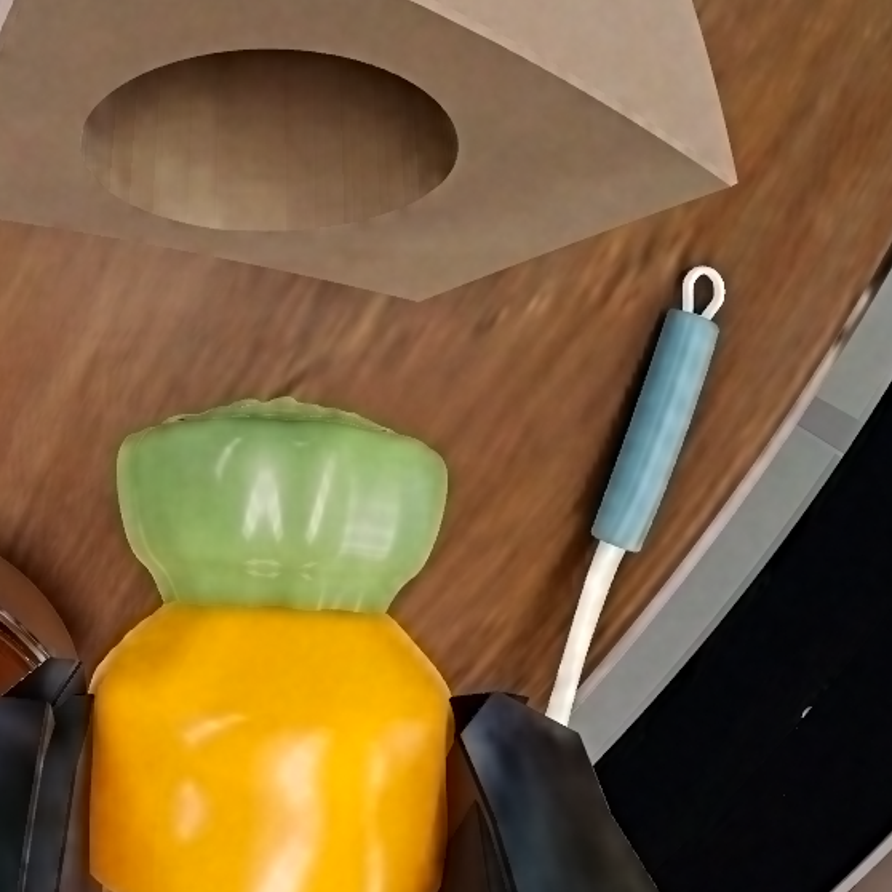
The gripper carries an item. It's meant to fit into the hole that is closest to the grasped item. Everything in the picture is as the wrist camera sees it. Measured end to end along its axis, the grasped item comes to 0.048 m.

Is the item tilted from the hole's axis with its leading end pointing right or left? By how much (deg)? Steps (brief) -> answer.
Leading end at [293, 408]
30 mm back along its center line: [271, 706]
If it were straight, that would be at [291, 706]
The difference has a component of 20.4 px left
At about 10.03 px/mm, that's 20.4 / 10.03 = 2.0 mm
Its rear end leans asin(2.0 / 30) = 4° that way, so its leading end points right
Final answer: 4° right

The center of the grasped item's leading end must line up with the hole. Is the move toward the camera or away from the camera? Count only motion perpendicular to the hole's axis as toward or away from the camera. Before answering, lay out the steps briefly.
Leading end at [293, 408], hole at [268, 158]
Gap along the axis ≈ 24.7 mm
Pushed straight in, it lands at [291, 188]
Its miss has a component of 29.7 px away from the camera
Scale that way ≈ 4.3 px/mm
Offset = 29.7 / 4.3 = 6.9 mm
Final answer: Toward

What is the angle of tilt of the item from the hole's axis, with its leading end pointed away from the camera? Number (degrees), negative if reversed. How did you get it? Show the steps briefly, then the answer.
If it were straight, the item would be seen about 79° from end-on
It's seen about 78° from end-on
Its rear end leans 79 - 78 = 1° toward the camera, so its leading end points away from the camera
Final answer: 1

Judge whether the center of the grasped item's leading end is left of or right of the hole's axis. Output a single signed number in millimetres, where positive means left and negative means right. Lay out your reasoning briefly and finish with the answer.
Leading end at [293, 408], hole at [268, 158]
Gap along the axis ≈ 24.7 mm
Pushed straight in, it lands at [291, 188]
Its miss has a component of 22.9 px right
Scale that way ≈ 9.52 px/mm
Offset = 22.9 / 9.52 = 2.4 mm
Final answer: -2.4
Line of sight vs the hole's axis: 61°
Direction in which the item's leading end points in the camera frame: [0.07, -0.99, 0.11]
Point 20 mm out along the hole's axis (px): [268, 346]
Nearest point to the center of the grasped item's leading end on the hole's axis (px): [268, 394]
